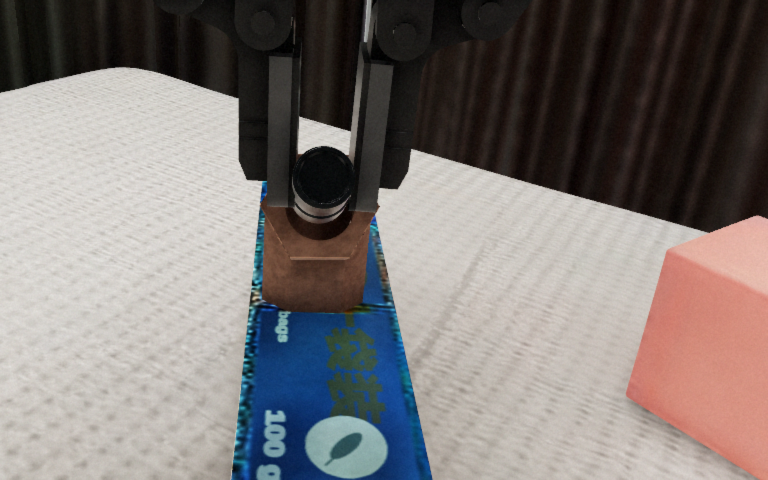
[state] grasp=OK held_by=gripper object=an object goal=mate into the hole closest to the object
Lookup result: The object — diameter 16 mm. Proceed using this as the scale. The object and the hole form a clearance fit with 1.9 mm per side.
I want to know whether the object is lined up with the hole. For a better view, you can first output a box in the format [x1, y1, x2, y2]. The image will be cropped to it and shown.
[240, 100, 400, 260]
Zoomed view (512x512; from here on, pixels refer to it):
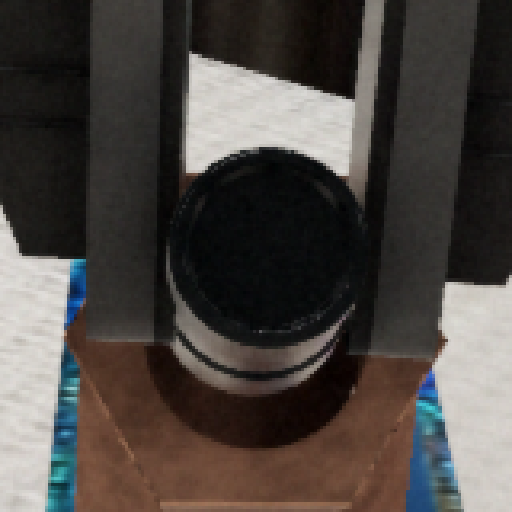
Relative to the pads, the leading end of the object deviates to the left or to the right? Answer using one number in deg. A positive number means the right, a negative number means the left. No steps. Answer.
0
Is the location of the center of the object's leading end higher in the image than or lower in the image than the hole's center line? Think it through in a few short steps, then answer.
Leading end at (252, 303), hole at (256, 338)
Gap along the axis ≈ 5.8 mm
Pushed straight in, it lands at (251, 310)
Its miss has a component of 28.4 px toward the top of the picture
Scale that way ≈ 11.22 px/mm
Offset = 28.4 / 11.22 = 2.5 mm
Answer: higher
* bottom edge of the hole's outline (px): (256, 449)
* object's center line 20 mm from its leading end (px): (258, 280)
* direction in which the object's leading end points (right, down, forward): [-0.11, 0.03, 0.99]
